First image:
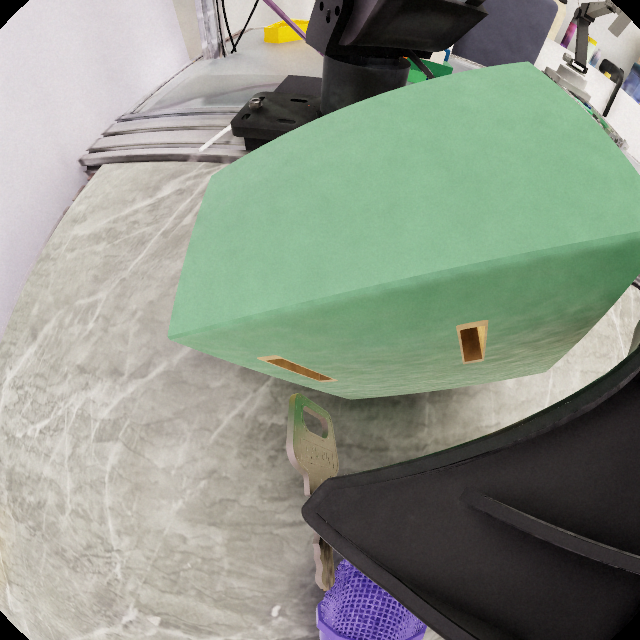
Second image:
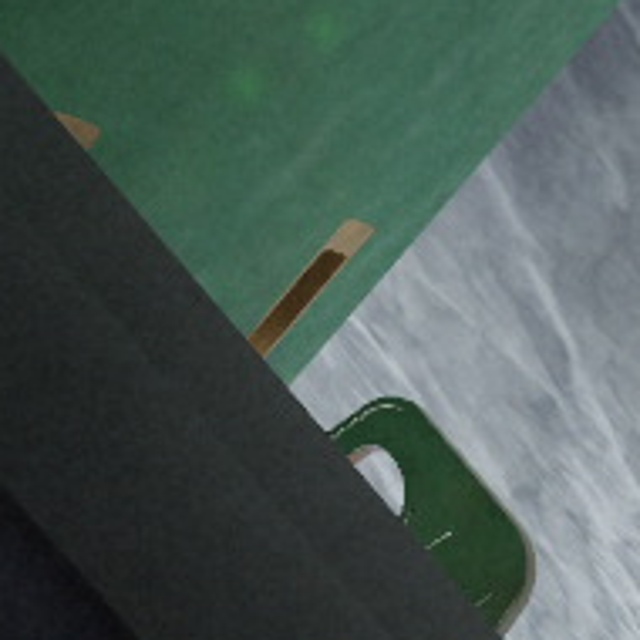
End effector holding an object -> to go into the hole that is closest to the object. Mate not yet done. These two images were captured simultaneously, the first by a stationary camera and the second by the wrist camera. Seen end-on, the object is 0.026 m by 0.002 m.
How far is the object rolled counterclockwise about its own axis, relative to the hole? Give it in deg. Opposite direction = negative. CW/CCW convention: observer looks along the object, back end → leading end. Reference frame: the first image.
-2

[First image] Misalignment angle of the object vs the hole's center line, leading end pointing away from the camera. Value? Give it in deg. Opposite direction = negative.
17

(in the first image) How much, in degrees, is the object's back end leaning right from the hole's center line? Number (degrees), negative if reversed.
4

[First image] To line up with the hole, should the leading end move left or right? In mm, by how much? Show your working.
Leading end at (312, 403), hole at (303, 371)
Gap along the axis ≈ 9.5 mm
Pushed straight in, it lands at (312, 371)
Its miss has a component of 9.4 px right
Scale that way ≈ 3.43 px/mm
Offset = 9.4 / 3.43 = 2.7 mm
=> Left, 2.7 mm

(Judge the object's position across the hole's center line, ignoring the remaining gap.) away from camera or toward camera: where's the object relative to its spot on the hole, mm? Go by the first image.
toward camera, 0.7 mm
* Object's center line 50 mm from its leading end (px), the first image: (326, 585)
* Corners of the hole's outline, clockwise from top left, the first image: (264, 360), (281, 358), (333, 379), (319, 380)
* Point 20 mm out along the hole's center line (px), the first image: (301, 439)
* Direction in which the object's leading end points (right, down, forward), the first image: [-0.07, -0.77, 0.63]
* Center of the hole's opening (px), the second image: (222, 387)
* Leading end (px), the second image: (294, 460)
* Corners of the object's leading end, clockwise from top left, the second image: (186, 532), (393, 381), (404, 387), (199, 536)
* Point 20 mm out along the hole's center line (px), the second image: (391, 562)
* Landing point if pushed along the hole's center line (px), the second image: (214, 378)

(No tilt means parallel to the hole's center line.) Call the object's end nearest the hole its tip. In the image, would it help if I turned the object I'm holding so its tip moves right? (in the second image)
No

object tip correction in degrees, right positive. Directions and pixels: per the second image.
-15
